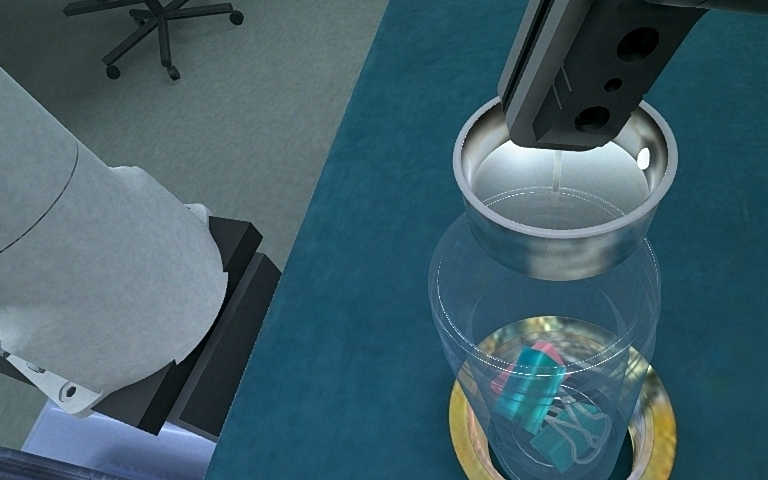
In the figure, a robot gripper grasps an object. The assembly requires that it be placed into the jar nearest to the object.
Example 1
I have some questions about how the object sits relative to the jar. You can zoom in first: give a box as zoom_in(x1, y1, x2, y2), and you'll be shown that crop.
zoom_in(300, 20, 760, 480)
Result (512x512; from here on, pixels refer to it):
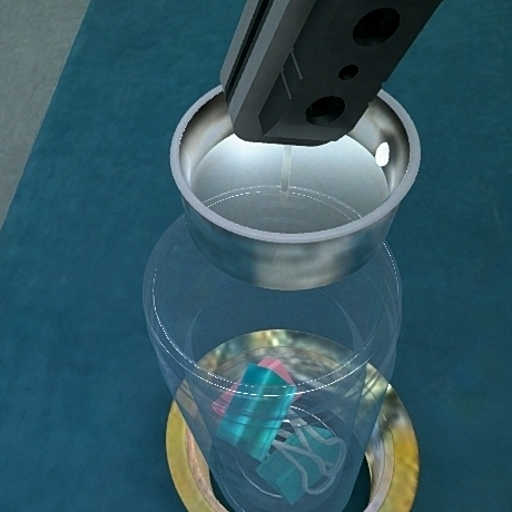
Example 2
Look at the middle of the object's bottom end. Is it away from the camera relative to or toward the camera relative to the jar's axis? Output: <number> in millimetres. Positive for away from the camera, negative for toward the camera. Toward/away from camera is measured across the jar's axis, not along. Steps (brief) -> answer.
Bottom at (283, 206), jar at (262, 278)
Gap along the axis ≈ 10.0 mm
Pushed straight in, it lands at (284, 229)
Its miss has a component of 47.9 px away from the camera
Scale that way ≈ 3.33 px/mm
Offset = 47.9 / 3.33 = 14.4 mm
Answer: 14.4
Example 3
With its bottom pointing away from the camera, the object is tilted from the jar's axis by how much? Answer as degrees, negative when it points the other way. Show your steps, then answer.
Bottom at (283, 206)
10 mm back along its center line: (285, 179)
If it were straight, that would be at (282, 180)
The difference has a component of 0.4 px away from the camera
At about 3.35 px/mm, that's 0.4 / 3.35 = 0.1 mm
Its upper end leans asin(0.1 / 10) = 1° that way, so its bottom points toward the camera
Answer: -1
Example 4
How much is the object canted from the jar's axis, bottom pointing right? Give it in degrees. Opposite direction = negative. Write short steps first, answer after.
Bottom at (283, 206)
10 mm back along its center line: (285, 179)
If it were straight, that would be at (282, 180)
The difference has a component of 3.1 px right
At about 4.57 px/mm, that's 3.1 / 4.57 = 0.7 mm
Its upper end leans asin(0.7 / 10) = 4° that way, so its bottom points left
Answer: -4
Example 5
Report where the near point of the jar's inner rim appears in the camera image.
(268, 384)
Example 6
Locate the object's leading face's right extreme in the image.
(389, 202)
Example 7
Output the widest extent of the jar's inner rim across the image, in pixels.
231
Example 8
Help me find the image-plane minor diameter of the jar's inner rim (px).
189
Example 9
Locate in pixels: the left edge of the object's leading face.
(185, 210)
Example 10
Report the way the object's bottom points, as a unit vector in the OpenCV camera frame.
[0.22, 0.56, 0.80]
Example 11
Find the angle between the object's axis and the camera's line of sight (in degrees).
38
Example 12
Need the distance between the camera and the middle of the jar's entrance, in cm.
14.8 cm
